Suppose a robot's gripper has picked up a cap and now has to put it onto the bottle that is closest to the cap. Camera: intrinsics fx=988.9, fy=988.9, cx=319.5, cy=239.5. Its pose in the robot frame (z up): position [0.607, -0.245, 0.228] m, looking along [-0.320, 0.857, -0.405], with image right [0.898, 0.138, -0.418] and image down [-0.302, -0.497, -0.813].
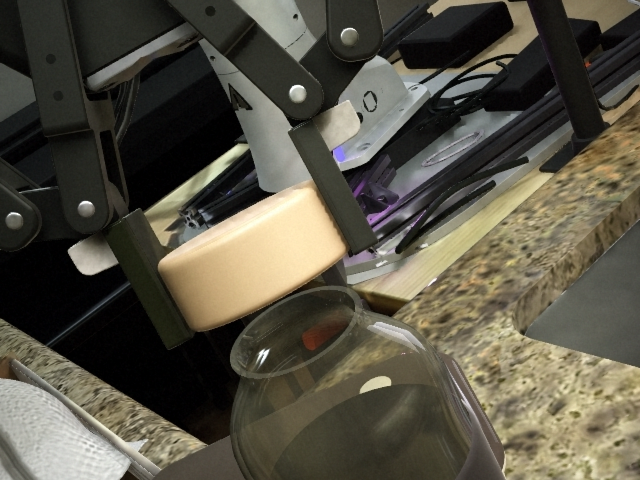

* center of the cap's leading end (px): (273, 287)
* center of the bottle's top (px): (294, 329)
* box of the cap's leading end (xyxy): [193, 243, 354, 334]
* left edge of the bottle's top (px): (230, 365)
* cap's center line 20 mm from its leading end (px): (238, 223)
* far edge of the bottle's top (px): (279, 301)
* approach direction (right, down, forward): [0.42, 0.81, 0.41]
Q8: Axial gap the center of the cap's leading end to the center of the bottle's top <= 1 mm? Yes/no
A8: no
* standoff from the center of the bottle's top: 0.0159 m
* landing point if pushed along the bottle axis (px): (298, 332)
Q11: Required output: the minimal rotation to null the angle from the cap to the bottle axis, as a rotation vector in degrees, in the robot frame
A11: [16, 7, 0]
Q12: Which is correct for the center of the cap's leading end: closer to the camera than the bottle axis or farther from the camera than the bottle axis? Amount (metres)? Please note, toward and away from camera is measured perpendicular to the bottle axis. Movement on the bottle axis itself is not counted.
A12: closer, 0.0026 m
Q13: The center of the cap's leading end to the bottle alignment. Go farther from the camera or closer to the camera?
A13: farther
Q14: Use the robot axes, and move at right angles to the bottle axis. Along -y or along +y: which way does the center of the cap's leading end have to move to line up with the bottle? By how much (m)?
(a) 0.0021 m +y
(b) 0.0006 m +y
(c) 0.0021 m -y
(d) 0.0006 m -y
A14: a
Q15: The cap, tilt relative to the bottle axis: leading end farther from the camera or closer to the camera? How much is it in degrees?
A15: closer, 17°
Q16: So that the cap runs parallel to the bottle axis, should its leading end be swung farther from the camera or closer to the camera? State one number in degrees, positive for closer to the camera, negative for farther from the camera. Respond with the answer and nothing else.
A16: -17
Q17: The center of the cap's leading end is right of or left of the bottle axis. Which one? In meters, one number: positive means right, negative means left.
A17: 0.0005
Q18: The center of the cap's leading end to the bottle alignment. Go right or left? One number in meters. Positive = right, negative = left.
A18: -0.0005
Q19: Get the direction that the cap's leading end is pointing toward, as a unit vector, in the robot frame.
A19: [0.12, -0.27, -0.96]
